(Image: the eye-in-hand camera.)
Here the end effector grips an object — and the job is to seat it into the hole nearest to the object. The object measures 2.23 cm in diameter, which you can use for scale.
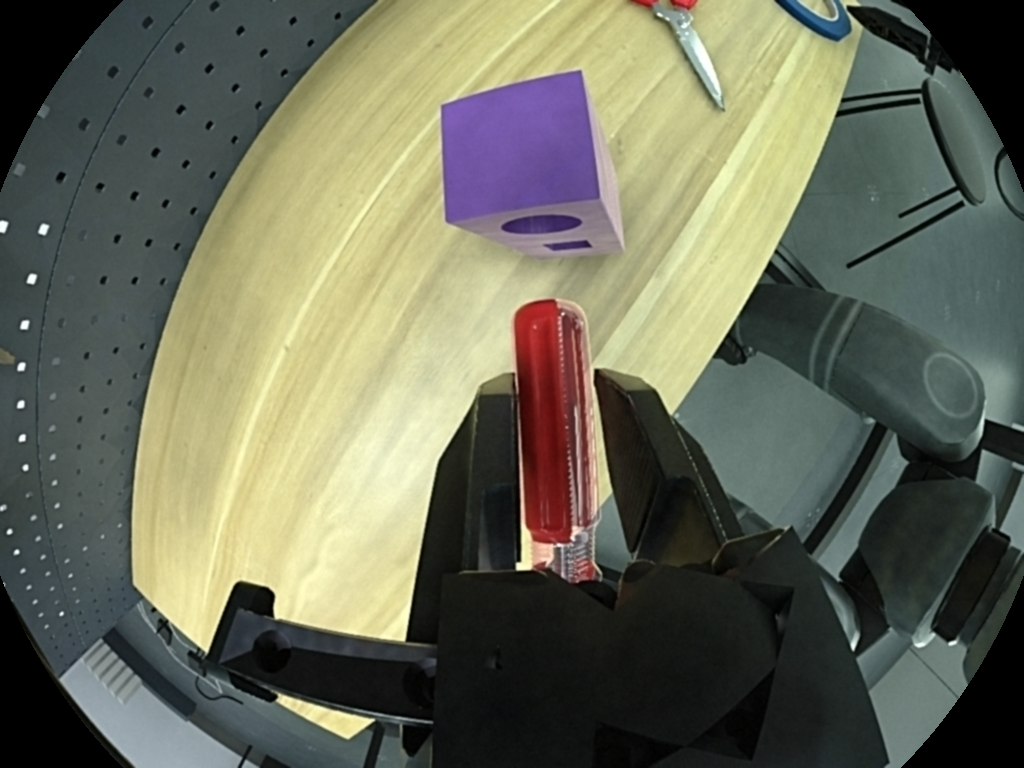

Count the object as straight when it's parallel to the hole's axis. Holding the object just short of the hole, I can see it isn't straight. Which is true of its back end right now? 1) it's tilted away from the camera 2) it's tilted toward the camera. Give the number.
2

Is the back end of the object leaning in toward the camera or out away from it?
toward

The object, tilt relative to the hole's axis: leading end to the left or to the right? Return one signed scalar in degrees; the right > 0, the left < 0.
-1

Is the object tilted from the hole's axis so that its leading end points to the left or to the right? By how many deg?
Left, 1 deg

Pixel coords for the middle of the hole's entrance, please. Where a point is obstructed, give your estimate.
(541,225)

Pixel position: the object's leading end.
(547,306)

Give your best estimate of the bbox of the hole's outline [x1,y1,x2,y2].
[500, 214, 582, 234]

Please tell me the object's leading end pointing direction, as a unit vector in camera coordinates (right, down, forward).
[-0.06, -0.99, 0.12]

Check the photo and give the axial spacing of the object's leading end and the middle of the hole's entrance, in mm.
24.7 mm

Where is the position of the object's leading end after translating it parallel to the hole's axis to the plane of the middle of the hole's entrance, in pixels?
(540,224)
